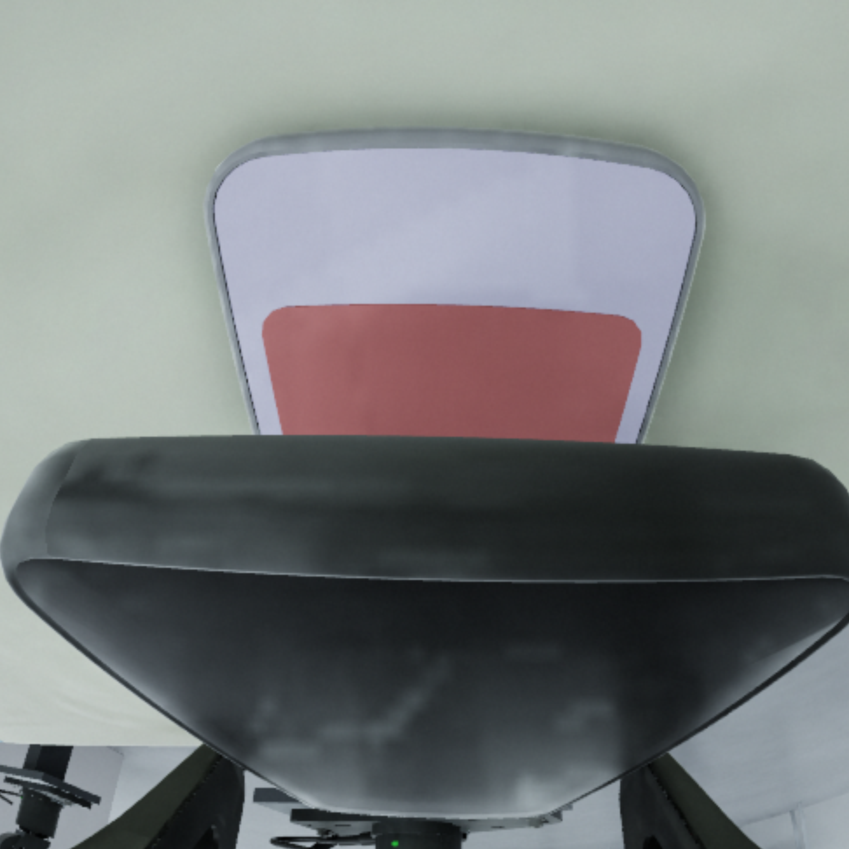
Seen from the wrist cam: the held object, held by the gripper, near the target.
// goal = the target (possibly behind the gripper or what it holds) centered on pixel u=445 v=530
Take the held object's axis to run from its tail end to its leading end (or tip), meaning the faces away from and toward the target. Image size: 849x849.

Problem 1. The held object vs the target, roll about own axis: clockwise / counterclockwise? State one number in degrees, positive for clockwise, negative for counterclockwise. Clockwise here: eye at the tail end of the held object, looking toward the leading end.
0
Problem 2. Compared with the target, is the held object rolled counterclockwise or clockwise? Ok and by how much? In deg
0°
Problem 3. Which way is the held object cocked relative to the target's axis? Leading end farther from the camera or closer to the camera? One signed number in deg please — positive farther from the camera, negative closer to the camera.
-5
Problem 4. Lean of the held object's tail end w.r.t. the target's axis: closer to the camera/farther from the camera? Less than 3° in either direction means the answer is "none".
farther
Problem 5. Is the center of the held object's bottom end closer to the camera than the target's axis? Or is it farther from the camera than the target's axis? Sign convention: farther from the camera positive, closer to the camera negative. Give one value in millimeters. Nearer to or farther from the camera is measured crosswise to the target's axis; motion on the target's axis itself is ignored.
8.2
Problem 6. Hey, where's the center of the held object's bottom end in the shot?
[433, 728]
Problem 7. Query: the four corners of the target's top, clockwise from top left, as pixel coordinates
[187, 153], [723, 169], [549, 683], [326, 678]
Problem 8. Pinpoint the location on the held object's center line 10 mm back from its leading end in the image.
[431, 779]
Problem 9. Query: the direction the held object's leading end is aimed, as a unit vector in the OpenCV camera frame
[0.03, -0.79, 0.61]
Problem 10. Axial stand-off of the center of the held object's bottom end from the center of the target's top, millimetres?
42.7 mm
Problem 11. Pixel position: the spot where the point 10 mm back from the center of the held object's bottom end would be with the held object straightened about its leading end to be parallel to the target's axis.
[432, 778]
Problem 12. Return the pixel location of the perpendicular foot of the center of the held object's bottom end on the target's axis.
[443, 713]
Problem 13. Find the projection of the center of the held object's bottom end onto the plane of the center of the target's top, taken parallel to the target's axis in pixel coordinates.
[437, 553]
